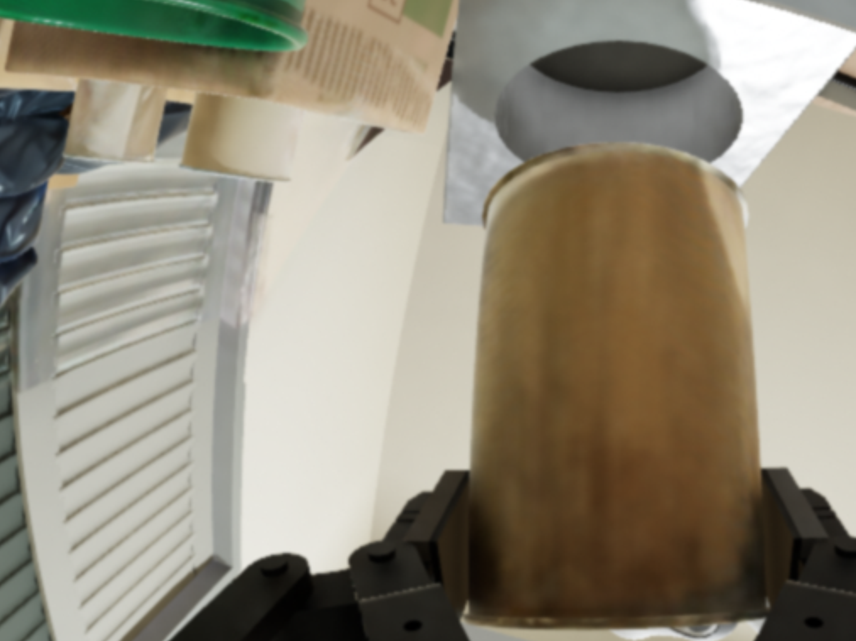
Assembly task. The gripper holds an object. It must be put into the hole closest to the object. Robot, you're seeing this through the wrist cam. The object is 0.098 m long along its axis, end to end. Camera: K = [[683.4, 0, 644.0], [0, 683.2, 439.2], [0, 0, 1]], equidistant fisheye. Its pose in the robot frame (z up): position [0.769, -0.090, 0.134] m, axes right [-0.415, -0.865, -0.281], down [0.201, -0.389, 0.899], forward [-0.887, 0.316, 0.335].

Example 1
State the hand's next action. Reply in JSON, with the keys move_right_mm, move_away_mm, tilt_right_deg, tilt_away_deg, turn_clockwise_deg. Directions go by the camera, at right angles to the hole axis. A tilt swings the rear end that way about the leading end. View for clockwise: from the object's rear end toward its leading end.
{"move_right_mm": 0.8, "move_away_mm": 0.0, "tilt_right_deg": -1, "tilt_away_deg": 1, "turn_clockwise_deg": 0}

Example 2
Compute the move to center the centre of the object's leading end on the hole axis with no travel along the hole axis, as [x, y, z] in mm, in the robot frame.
[-0.4, -0.7, -0.2]

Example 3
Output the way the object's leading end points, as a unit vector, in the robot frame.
[-0.38, 0.47, -0.80]

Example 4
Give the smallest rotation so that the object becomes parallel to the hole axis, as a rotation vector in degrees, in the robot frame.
[-1, -1, 0]
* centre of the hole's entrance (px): (619, 123)
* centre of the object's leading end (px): (615, 217)
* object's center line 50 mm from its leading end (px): (618, 408)
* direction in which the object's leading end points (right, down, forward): [-0.03, -0.98, 0.21]
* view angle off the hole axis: 52.3°
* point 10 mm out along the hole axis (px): (618, 152)
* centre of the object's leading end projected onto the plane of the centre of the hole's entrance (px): (615, 123)
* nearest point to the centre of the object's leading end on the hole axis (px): (618, 217)
